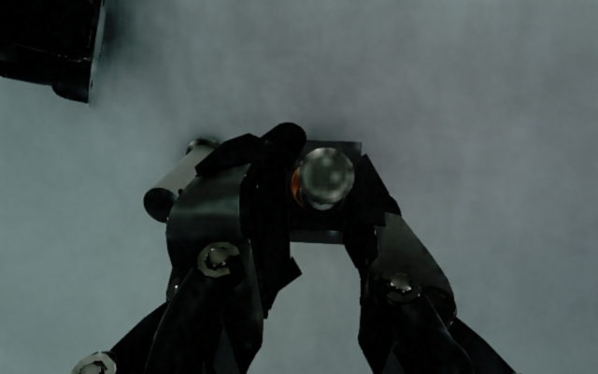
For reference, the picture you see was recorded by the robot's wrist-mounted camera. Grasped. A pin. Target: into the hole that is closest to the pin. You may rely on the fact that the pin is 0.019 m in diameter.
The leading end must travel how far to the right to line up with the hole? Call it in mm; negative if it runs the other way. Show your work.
Leading end at [322, 193], hole at [318, 184]
Gap along the axis ≈ 3.8 mm
Pushed straight in, it lands at [322, 195]
Its miss has a component of 4.5 px to the right
Scale that way ≈ 2.39 px/mm
Offset = 4.5 / 2.39 = 1.9 mm
Answer: -1.9
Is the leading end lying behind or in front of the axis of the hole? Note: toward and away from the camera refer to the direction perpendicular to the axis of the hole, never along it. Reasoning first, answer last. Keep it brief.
Leading end at [322, 193], hole at [318, 184]
Gap along the axis ≈ 3.8 mm
Pushed straight in, it lands at [322, 195]
Its miss has a component of 11.0 px toward the viewer
Scale that way ≈ 2.3 px/mm
Offset = 11.0 / 2.3 = 4.8 mm
Answer: in front
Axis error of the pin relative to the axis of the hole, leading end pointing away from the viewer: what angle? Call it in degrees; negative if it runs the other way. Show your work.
Leading end at [322, 193]
50 mm back along its center line: [324, 180]
If it were straight, that would be at [325, 146]
The difference has a component of 33.5 px toward the viewer
At about 3.4 px/mm, that's 33.5 / 3.4 = 9.9 mm
Its tail end leans asin(9.9 / 50) = 11° that way, so its leading end points away from the viewer
Answer: 11
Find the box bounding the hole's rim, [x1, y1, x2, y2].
[292, 160, 344, 209]
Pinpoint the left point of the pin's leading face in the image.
[299, 192]
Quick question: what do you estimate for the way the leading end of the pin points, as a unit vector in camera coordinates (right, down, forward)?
[0.05, 0.09, 1.00]
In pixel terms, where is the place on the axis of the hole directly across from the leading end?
[318, 182]
